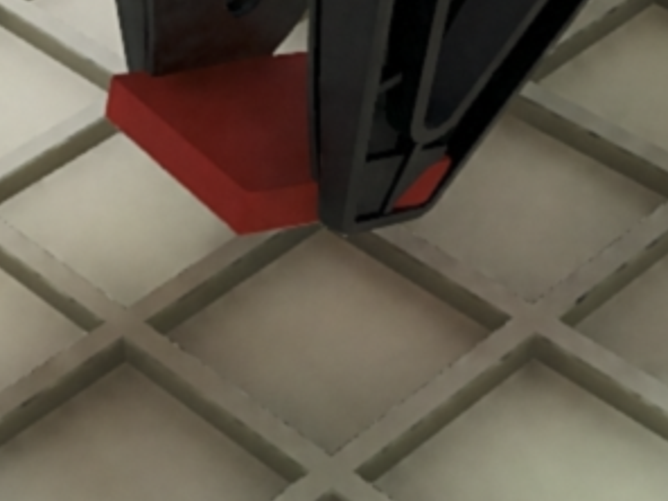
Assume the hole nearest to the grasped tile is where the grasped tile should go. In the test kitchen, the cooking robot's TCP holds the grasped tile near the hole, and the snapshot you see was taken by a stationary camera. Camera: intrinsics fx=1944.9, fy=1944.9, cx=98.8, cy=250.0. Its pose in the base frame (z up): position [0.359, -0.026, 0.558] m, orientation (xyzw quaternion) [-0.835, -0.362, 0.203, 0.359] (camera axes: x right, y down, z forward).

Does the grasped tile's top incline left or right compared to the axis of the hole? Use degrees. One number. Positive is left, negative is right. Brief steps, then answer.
Lower end at (270, 159)
10 mm back along its center line: (290, 69)
If it were straight, that would be at (268, 78)
The difference has a component of 21.8 px right
At about 10.3 px/mm, that's 21.8 / 10.3 = 2.1 mm
Its top leans asin(2.1 / 10) = 12° that way, so its lower end points left
So: -12
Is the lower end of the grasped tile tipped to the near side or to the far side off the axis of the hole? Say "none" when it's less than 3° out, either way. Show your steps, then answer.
If it were straight, the grasped tile would be seen about 51° from end-on
It's seen about 64° from end-on
Its top leans 64 - 51 = 13° to the far side, so its lower end points to the near side
So: near side
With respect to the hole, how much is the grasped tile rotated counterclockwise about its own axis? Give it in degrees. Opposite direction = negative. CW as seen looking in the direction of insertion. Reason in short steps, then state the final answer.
Across its lower end, its midline runs from (166, 175) to (368, 144)
Matched to the hole, that would run from (180, 186) to (353, 133)
So it's rolled about 11° clockwise
So: -11
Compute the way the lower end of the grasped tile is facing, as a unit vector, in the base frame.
[-0.01, -0.29, -0.96]
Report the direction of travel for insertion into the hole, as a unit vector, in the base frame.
[0.00, 0.00, -1.00]
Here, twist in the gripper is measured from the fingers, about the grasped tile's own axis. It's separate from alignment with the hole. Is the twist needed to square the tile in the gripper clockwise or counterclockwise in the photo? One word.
counterclockwise
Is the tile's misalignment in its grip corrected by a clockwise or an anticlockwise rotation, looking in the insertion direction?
Anticlockwise
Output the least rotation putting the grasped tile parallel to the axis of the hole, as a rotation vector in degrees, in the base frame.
[17, 0, 0]
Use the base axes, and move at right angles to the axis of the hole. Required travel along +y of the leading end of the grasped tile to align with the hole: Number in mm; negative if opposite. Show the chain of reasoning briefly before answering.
Move right ≈ 5.5 mm, along [0.71, 0.71, 0.00]
Move to the far side ≈ -6.4 mm, along [-0.71, 0.71, 0.00]
y: 5.5 × 0.71 + -6.4 × 0.71 = -0.6 mm
So: -0.6
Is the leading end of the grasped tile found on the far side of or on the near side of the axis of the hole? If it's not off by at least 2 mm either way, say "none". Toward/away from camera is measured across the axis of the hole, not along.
far side
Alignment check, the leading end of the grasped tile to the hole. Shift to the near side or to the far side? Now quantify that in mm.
near side, 6.4 mm
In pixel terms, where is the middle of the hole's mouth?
(327, 320)
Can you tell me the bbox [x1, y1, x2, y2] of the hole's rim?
[146, 203, 511, 454]
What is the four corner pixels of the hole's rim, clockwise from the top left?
(146, 321), (323, 203), (511, 318), (330, 454)
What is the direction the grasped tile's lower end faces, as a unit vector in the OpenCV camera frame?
[-0.15, 0.85, 0.50]
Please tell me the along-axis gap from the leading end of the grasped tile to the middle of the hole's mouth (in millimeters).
16.3 mm
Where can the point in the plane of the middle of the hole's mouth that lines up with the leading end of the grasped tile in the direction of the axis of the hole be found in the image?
(273, 278)
